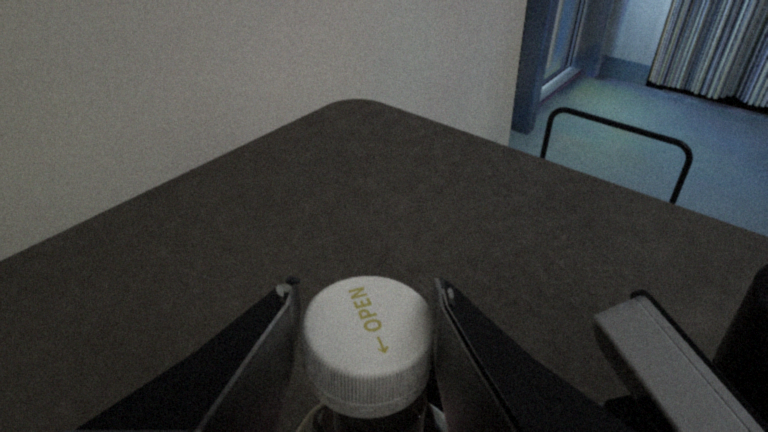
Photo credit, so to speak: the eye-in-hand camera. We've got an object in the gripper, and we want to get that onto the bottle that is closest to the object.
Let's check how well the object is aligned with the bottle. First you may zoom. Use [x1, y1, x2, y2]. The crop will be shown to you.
[270, 222, 480, 432]
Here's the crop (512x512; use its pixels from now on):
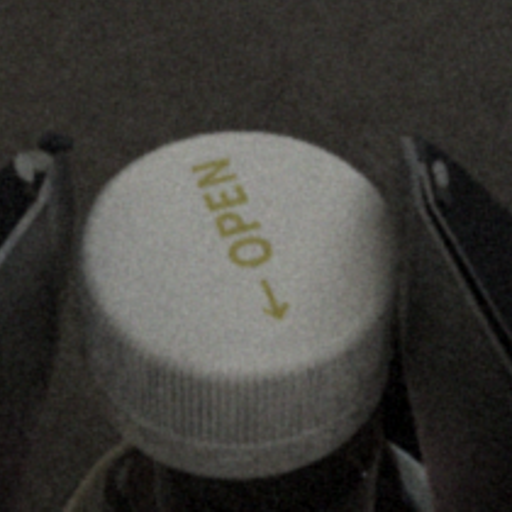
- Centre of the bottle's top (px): (268, 413)
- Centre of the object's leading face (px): (238, 342)
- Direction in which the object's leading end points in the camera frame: [-0.02, 0.80, 0.60]
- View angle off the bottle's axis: 35°
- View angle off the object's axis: 38°
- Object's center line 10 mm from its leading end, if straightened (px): (239, 274)
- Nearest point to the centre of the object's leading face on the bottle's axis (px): (271, 324)
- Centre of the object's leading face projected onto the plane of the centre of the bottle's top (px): (237, 431)
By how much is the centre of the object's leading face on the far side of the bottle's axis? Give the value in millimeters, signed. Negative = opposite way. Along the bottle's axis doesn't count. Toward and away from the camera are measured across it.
-2.2
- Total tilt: 0°
